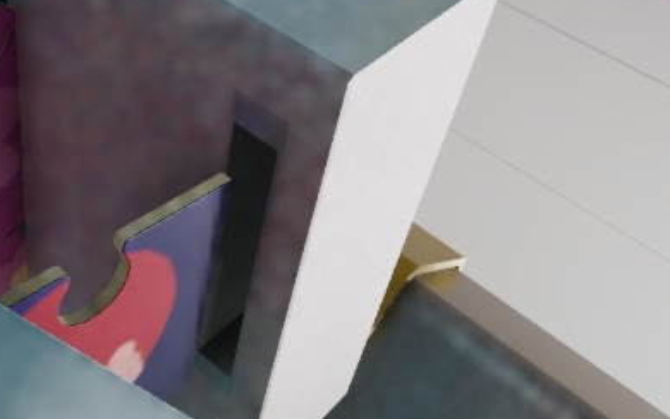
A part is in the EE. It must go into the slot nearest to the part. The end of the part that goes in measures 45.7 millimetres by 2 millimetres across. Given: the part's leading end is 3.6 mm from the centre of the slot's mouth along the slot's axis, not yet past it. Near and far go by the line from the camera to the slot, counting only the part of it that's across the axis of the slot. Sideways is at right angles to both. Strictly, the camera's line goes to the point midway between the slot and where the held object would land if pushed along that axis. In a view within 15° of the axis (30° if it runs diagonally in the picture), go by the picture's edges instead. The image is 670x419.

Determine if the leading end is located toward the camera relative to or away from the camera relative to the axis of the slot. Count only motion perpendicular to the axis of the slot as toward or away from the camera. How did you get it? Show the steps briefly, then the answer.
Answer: Leading end at x=205, y=287, slot at x=231, y=266
Gap along the axis ≈ 3.6 mm
Pushed straight in, it lands at x=221, y=274
Its miss has a component of 12.9 px away from the camera
Scale that way ≈ 3.61 px/mm
Offset = 12.9 / 3.61 = 3.6 mm
=> away

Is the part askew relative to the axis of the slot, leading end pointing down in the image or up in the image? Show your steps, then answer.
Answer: Leading end at x=205, y=287
10 mm back along its center line: x=153, y=321
If it were straight, that would be at x=156, y=326
The difference has a component of 5.9 px up in the image
At about 7.29 px/mm, that's 5.9 / 7.29 = 0.8 mm
Its back end leans asin(0.8 / 10) = 5° that way, so its leading end points down in the image
=> down

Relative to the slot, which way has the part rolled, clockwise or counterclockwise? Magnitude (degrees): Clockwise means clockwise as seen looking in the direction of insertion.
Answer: clockwise, 1°
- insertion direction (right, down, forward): [0.68, -0.44, 0.58]
